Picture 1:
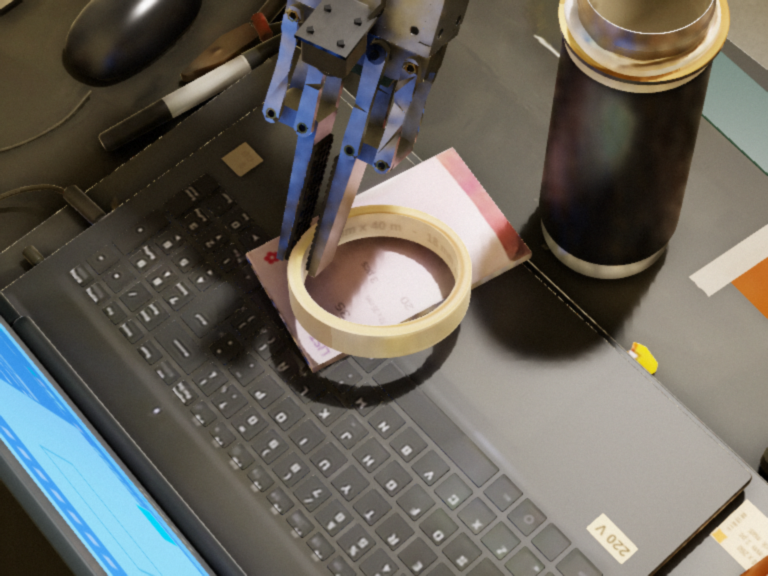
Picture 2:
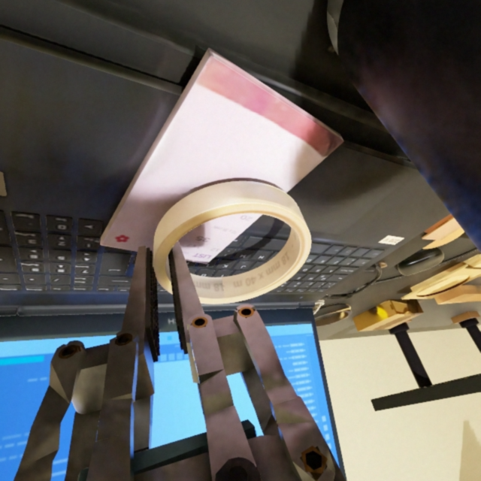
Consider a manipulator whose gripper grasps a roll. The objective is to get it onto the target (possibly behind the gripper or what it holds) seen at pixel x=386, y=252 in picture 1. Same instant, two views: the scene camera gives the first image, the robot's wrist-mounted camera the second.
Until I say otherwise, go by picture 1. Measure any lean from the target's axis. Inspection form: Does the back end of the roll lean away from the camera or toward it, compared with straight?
The back end leans 10° away from the camera.
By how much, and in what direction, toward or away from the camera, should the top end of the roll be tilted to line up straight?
10° toward the camera
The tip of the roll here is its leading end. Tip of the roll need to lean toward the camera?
No
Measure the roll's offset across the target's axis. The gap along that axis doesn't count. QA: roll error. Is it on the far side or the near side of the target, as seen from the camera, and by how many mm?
Near side, 30 mm
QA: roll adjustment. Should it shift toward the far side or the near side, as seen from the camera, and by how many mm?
Far side, 30 mm
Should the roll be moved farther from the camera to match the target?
Yes
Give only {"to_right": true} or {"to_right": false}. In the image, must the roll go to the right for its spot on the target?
{"to_right": true}
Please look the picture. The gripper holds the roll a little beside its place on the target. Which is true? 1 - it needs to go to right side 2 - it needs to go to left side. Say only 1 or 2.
1
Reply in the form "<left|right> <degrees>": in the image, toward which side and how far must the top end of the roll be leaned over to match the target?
left 4
